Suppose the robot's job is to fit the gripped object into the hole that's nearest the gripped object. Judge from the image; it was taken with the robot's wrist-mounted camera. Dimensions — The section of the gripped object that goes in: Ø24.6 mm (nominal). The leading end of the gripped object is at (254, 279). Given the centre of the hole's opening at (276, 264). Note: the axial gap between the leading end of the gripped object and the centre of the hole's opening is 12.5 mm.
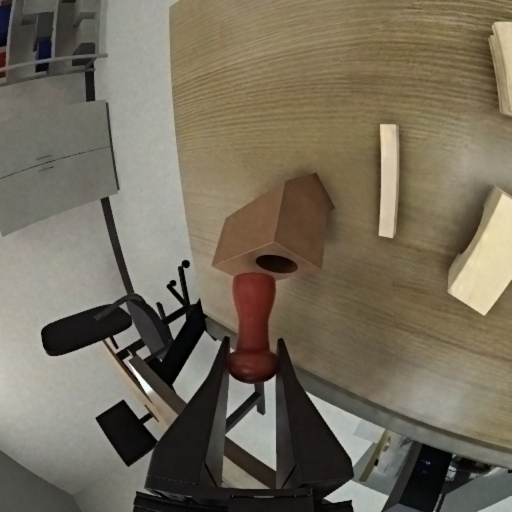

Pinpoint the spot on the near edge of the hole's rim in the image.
(279, 255)
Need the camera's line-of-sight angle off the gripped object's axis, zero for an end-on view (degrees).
71.5°
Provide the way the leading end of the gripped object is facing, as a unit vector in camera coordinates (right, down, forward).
[0.01, -0.92, 0.40]
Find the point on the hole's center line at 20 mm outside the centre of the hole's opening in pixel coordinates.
(270, 296)
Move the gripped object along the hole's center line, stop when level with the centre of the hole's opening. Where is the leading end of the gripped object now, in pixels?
(258, 259)
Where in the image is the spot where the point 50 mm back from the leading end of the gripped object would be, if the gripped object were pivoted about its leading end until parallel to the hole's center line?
(234, 367)
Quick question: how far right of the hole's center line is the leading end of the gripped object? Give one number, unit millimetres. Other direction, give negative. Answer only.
-11.1
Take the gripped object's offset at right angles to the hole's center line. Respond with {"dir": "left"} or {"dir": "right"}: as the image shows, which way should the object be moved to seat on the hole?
{"dir": "right"}
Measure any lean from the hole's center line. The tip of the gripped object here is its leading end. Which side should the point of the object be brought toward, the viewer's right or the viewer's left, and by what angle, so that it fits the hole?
The viewer's right, 10.8°
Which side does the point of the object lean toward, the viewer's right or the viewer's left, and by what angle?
The viewer's left, 10.8°
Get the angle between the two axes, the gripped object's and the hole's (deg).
10.8°
